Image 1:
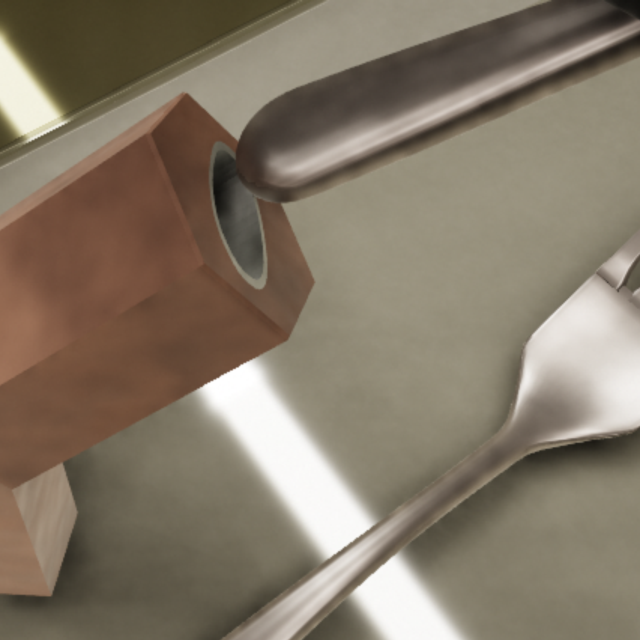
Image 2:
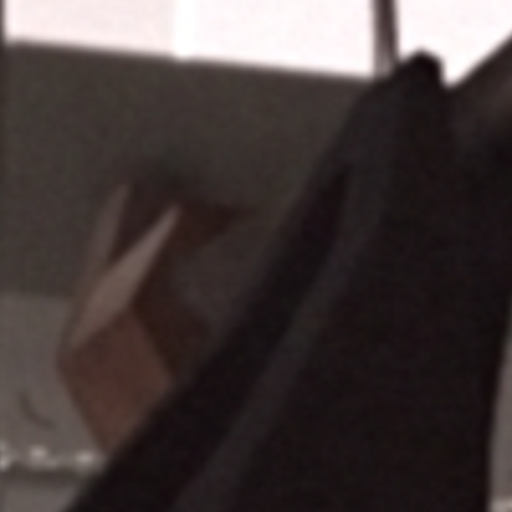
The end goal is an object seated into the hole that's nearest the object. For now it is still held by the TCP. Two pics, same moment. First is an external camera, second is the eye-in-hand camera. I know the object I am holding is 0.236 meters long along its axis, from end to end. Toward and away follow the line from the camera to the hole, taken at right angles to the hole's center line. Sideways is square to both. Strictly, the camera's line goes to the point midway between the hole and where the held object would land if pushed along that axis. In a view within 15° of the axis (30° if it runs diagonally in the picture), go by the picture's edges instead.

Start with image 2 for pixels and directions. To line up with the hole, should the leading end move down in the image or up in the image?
Up
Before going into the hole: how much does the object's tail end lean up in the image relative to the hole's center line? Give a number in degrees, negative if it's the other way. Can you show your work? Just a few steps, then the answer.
Leading end at (218, 308)
50 mm back along its center line: (394, 162)
If it were straight, that would be at (356, 213)
The difference has a component of 60.0 px up in the image
At about 7.93 px/mm, that's 60.0 / 7.93 = 7.6 mm
Its tail end leans asin(7.6 / 50) = 9° that way, so its leading end points down in the image
Final answer: 9
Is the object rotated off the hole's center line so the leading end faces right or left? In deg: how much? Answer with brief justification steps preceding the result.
Leading end at (218, 308)
50 mm back along its center line: (394, 162)
If it were straight, that would be at (356, 213)
The difference has a component of 42.3 px right
At about 7.47 px/mm, that's 42.3 / 7.47 = 5.7 mm
Its tail end leans asin(5.7 / 50) = 7° that way, so its leading end points left
Final answer: 7 degrees left
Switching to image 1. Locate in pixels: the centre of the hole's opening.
(237, 211)
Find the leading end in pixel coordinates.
(236, 168)
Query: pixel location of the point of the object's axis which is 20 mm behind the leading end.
(384, 108)
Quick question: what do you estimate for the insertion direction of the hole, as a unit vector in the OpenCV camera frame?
[-0.75, 0.41, 0.51]
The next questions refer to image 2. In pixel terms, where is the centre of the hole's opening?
(241, 304)
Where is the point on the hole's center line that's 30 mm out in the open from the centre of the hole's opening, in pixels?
(316, 254)
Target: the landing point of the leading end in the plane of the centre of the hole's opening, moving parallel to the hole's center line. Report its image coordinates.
(212, 312)
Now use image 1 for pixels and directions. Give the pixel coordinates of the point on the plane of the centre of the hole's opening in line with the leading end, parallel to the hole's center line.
(219, 178)
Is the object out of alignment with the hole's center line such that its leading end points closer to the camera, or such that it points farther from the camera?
Closer
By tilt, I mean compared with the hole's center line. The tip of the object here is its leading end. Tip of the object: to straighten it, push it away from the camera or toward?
Away
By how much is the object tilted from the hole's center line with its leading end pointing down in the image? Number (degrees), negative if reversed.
-10
